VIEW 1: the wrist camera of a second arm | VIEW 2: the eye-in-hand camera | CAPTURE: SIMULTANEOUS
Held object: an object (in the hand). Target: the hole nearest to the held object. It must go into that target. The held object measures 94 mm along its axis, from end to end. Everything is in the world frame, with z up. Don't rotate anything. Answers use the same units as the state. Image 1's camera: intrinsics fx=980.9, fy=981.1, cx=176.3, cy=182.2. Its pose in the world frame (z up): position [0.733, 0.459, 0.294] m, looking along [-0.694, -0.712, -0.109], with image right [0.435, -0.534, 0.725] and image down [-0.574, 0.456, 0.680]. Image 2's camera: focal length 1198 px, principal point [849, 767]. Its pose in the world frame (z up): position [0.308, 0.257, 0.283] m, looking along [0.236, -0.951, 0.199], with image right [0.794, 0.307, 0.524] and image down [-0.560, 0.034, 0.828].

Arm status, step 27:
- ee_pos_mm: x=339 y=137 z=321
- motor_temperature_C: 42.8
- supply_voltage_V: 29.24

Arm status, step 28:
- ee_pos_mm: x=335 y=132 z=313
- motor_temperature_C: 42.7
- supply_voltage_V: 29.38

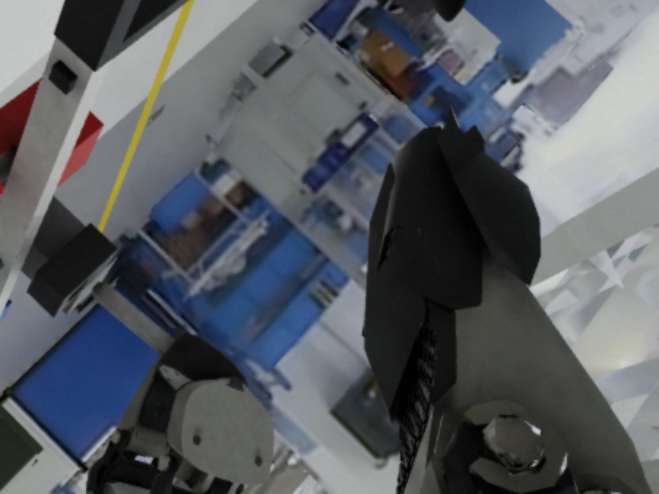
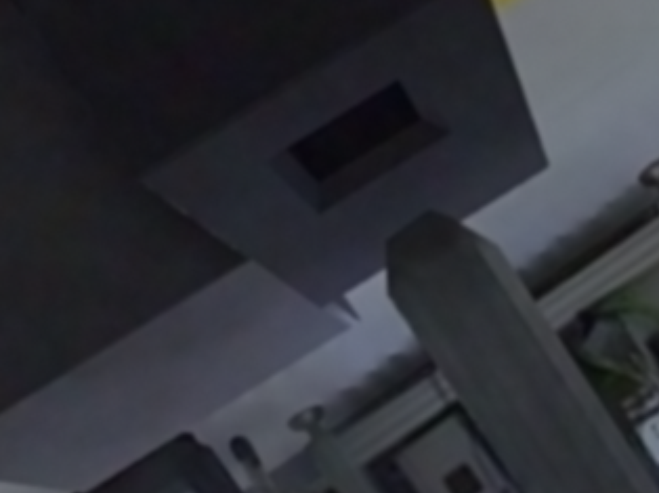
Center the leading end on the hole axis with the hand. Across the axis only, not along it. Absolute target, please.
x=333 y=141 z=313
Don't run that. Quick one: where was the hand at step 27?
x=339 y=137 z=321
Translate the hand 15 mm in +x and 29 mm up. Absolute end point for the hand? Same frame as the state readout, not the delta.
x=350 y=132 z=342
